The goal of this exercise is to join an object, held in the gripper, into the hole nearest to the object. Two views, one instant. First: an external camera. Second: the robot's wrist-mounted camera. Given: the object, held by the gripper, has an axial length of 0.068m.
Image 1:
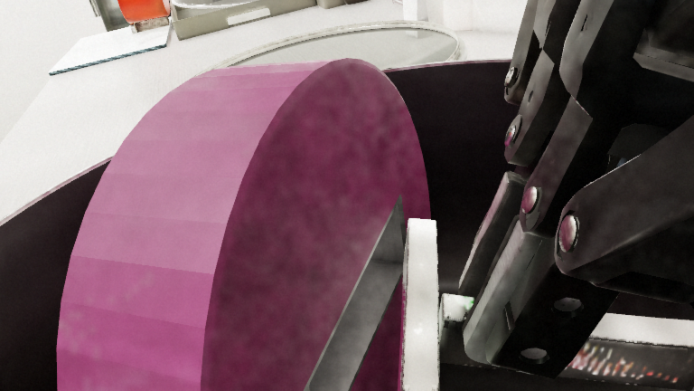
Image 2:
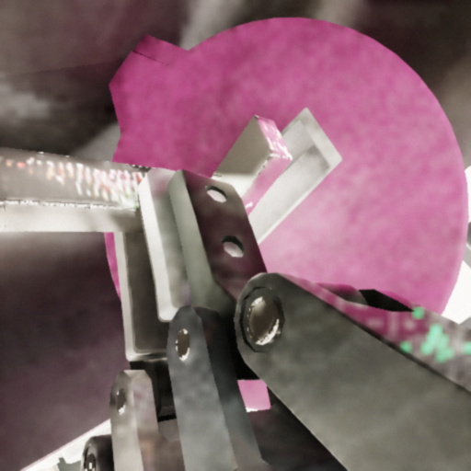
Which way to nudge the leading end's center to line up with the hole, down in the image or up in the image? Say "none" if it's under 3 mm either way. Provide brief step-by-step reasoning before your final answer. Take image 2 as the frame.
Leading end at (230, 215), hole at (244, 216)
Gap along the axis ≈ 9.5 mm
Pushed straight in, it lands at (244, 216)
Its miss has a component of 0.7 px down in the image
Scale that way ≈ 3.15 px/mm
Offset = 0.7 / 3.15 = 0.2 mm
Answer: none
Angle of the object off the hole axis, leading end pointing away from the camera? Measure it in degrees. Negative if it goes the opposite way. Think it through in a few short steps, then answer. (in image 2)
Leading end at (230, 215)
50 mm back along its center line: (52, 206)
If it were straight, that would be at (102, 204)
The difference has a component of 63.0 px away from the camera
At about 3.58 px/mm, that's 63.0 / 3.58 = 17.6 mm
Its back end leans asin(17.6 / 50) = 21° that way, so its leading end points toward the camera
Answer: -21
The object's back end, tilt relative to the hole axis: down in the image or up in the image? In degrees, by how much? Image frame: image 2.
Down, 2 deg
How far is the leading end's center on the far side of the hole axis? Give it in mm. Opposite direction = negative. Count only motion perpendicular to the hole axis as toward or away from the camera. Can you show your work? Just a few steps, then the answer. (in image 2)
Image 2: leading end at (230, 215), hole at (244, 216)
Image 1: leading end at (401, 312), hole at (365, 308)
Let g be the gap along the axis, d the offset away from image 2's camera, and s the offset downward in image 2
s ≈ 0.2 mm
In image 2 it looks 4.4 mm out along the axis: 0.44 g + 0.9 d = 4.4
In image 1 it looks 8.9 mm out along the axis: 0.93 g + 0.37 d - 0.01 s = 8.9
Solving: g = 9.5 mm, d = 0.3 mm
Answer: 0.3
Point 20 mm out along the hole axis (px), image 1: (443, 319)
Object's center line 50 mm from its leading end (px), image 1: (611, 334)
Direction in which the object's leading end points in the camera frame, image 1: [-0.99, -0.09, 0.08]
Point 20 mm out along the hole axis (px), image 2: (213, 213)
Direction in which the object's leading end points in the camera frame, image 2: [0.74, 0.00, 0.67]
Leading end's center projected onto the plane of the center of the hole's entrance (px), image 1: (365, 307)
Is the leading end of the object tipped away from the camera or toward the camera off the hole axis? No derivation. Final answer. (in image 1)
Toward
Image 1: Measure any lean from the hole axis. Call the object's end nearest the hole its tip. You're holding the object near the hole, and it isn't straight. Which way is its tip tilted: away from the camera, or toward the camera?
toward
